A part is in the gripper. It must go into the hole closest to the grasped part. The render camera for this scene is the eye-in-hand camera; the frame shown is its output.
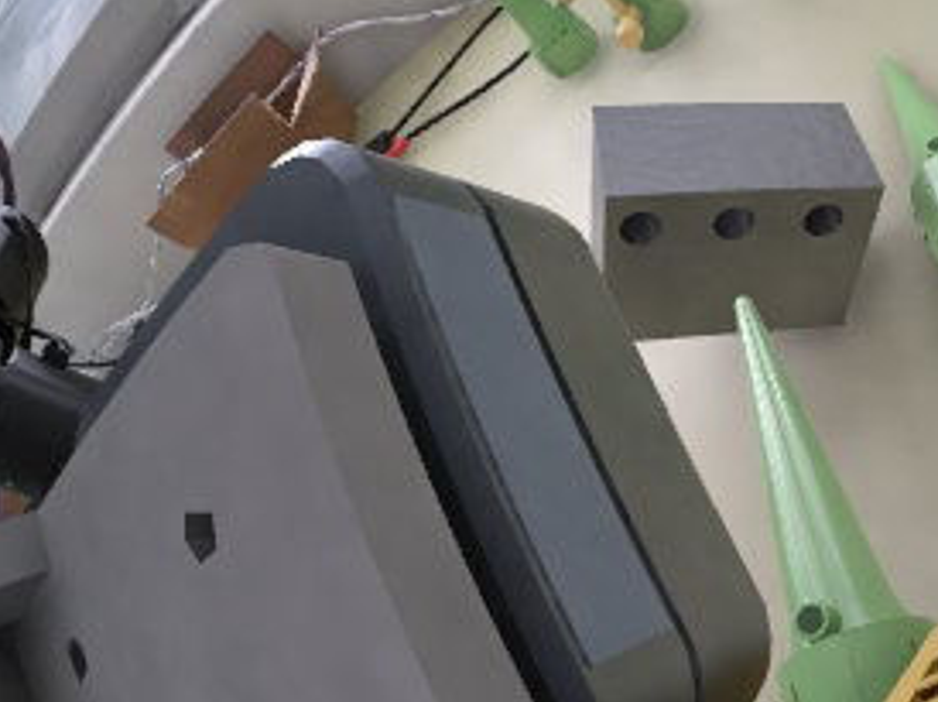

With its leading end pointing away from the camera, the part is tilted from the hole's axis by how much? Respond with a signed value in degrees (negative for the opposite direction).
-1

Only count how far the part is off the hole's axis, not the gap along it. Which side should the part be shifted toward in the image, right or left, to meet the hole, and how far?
Right, 3.1 mm

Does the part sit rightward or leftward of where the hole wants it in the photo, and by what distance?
Leftward, 3.1 mm

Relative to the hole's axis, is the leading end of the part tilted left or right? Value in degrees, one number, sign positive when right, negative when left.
-1
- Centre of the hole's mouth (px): (734, 223)
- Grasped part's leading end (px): (741, 299)
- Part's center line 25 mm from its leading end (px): (769, 387)
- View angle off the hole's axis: 43°
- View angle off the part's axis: 49°
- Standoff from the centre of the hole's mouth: 25.7 mm
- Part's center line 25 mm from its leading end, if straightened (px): (766, 387)
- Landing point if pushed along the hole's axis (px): (720, 222)
